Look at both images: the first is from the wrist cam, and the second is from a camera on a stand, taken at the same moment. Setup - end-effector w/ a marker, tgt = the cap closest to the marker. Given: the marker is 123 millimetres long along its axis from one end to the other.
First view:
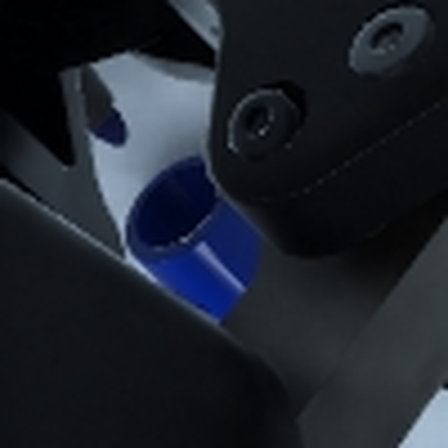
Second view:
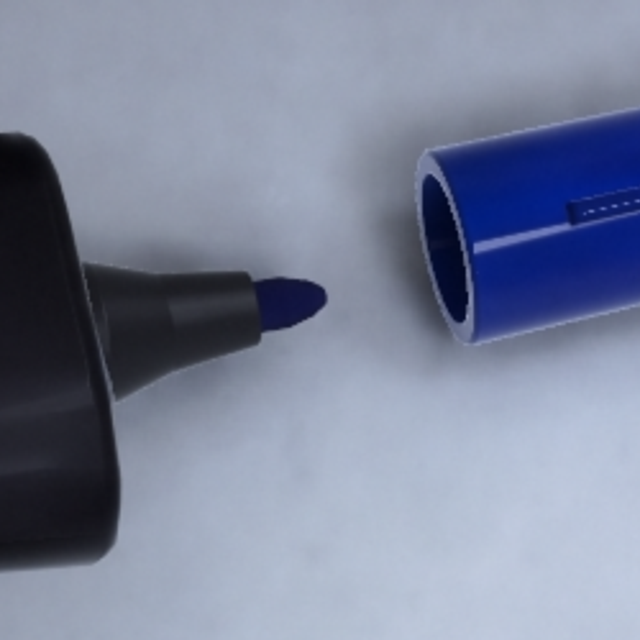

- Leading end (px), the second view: (327, 295)
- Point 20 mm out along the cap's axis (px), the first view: (87, 106)
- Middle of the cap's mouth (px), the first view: (177, 205)
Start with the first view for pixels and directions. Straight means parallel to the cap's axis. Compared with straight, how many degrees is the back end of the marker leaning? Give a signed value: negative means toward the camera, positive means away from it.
-4°
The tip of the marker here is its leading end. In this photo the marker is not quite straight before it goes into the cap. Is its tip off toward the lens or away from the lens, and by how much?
Away from the lens, 4°
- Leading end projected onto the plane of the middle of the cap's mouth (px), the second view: (445, 269)
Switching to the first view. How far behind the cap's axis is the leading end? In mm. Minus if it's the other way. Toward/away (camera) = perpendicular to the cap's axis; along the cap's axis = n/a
2.4
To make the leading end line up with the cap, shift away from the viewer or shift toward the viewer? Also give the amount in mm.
Toward, 2.4 mm
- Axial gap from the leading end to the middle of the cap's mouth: 11.0 mm
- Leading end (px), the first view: (124, 142)
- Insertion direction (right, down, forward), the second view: [0.96, -0.23, 0.17]
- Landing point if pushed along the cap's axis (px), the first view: (172, 196)
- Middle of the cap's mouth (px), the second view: (444, 249)
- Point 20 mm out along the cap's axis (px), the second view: (227, 297)
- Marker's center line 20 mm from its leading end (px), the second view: (107, 332)
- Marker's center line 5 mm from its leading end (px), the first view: (102, 120)
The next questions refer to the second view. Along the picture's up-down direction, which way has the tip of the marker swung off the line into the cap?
Downward
